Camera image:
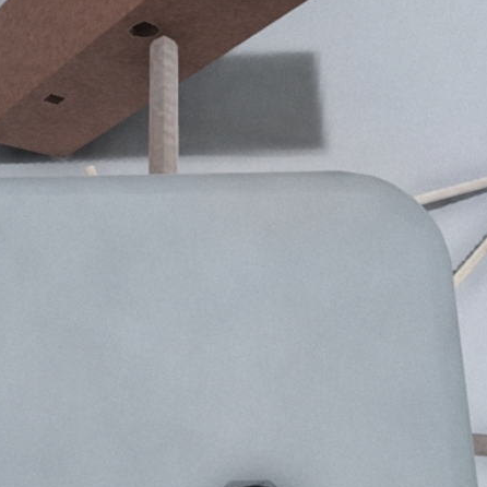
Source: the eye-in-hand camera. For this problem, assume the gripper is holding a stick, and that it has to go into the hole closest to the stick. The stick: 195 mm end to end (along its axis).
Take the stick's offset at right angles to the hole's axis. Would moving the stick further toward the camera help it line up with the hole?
Yes
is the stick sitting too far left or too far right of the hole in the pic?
too far right
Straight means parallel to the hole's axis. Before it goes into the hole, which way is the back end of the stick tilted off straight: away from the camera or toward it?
The back end is tilted 8° toward the camera.
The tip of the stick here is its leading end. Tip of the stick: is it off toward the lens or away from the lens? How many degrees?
Away from the lens, 8°
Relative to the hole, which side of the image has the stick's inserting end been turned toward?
Right
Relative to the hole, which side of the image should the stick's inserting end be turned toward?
Left
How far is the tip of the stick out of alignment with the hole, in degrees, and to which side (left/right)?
3 degrees, right
